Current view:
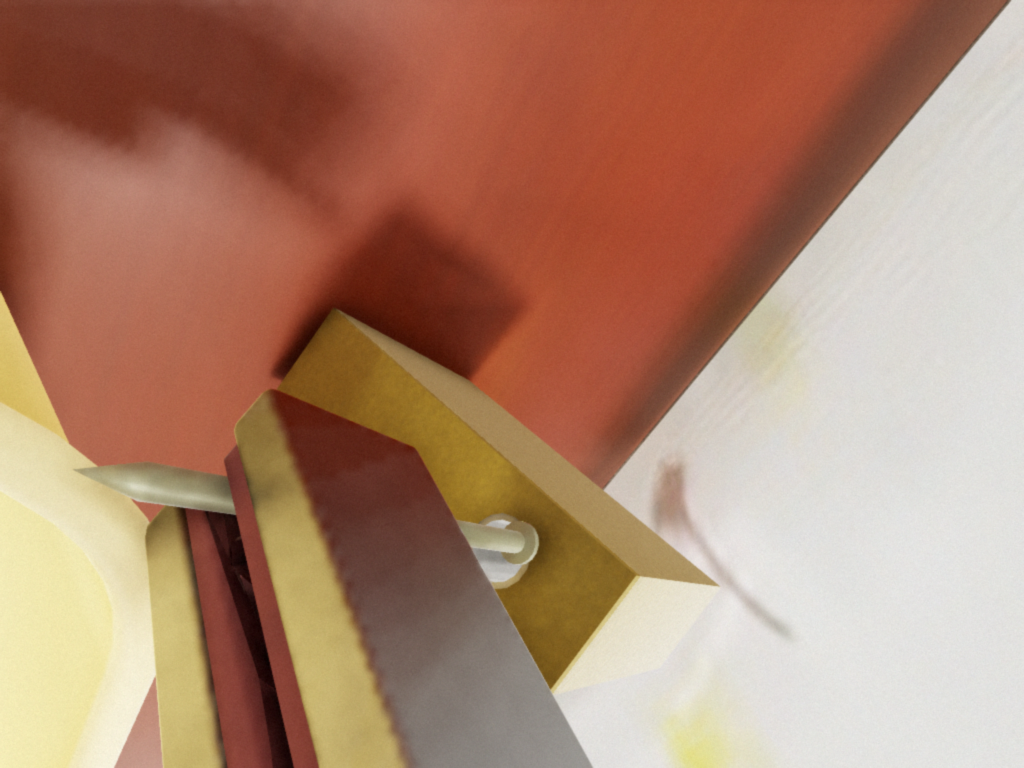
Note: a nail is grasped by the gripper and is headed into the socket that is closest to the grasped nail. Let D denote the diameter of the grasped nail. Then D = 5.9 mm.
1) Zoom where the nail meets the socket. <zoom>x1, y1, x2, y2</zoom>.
<zoom>380, 430, 640, 690</zoom>
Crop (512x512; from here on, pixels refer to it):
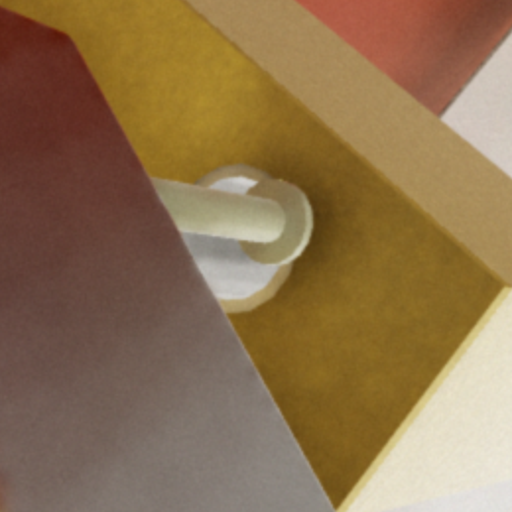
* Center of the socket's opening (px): (233,237)
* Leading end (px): (276,222)
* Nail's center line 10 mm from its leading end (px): (197,209)
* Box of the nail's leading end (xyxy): [241, 180, 312, 265]
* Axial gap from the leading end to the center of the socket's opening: 0.0062 m
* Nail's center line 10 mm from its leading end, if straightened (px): (205,209)
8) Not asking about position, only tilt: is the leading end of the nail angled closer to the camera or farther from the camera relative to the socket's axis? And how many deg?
Closer, 3°
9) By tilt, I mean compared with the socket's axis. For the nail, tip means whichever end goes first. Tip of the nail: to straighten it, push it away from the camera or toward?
Away
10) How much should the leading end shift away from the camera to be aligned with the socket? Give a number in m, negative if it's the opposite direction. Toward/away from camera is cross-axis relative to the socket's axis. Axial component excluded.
+0.0069
